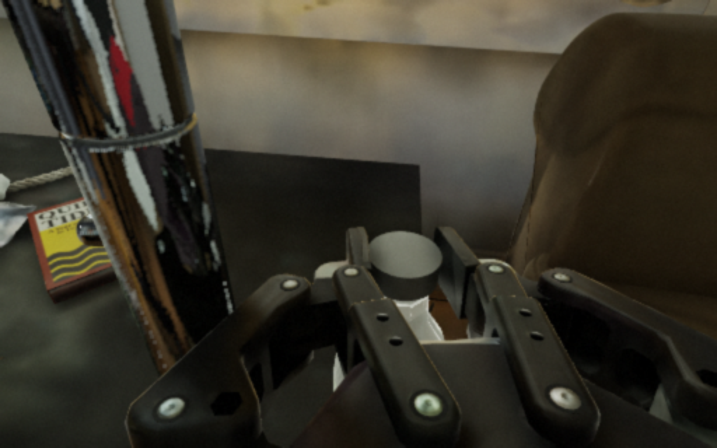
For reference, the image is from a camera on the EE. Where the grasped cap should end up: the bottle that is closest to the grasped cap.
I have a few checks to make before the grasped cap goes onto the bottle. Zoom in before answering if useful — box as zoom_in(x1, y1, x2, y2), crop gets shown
zoom_in(310, 200, 460, 350)
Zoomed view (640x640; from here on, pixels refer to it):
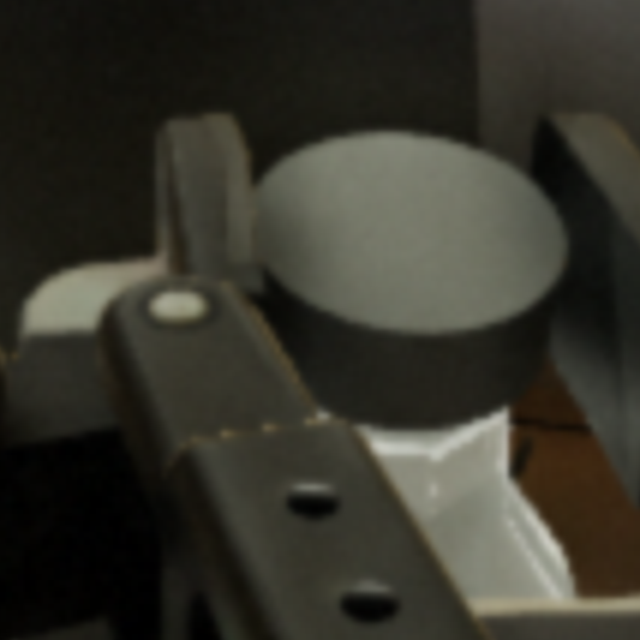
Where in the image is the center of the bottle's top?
(394, 370)
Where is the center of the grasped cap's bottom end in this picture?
(394, 321)
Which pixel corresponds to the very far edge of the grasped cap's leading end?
(406, 228)
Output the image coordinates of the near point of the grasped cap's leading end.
(380, 429)
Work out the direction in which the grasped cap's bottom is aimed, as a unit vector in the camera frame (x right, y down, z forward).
[-0.03, 0.82, 0.56]
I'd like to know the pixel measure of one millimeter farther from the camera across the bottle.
6.8
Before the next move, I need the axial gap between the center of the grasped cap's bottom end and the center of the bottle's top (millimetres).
11.0
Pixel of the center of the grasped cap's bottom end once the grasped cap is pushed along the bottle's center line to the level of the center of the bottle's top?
(383, 402)
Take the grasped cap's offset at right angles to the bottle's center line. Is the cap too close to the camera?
Yes.
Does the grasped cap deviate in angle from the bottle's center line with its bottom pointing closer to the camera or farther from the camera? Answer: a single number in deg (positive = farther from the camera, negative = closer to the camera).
-1
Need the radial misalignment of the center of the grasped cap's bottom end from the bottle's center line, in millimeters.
4.8
